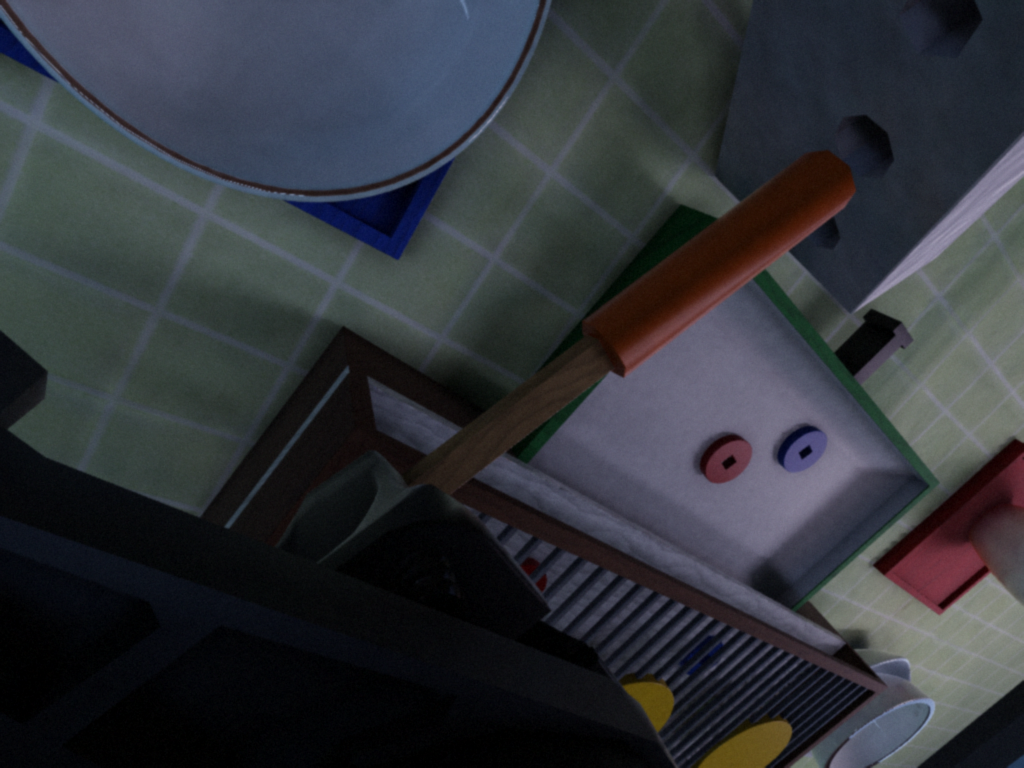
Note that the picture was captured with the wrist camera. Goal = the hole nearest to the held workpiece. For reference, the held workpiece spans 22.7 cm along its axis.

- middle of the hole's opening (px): (862, 147)
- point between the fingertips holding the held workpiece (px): (363, 508)
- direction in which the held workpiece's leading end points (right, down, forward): [0.79, -0.60, 0.10]
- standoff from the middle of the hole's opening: 20.6 mm
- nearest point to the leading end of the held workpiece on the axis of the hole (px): (800, 190)
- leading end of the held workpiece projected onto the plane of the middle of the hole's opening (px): (893, 133)
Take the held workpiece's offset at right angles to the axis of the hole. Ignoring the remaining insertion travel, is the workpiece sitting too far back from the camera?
No.
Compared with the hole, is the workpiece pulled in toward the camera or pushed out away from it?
Pulled in
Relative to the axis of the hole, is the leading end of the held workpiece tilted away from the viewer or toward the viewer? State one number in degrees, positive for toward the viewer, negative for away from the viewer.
-7.6
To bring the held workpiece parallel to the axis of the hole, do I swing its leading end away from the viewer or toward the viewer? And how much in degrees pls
7.6° toward
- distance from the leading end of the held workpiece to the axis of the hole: 11.6 mm
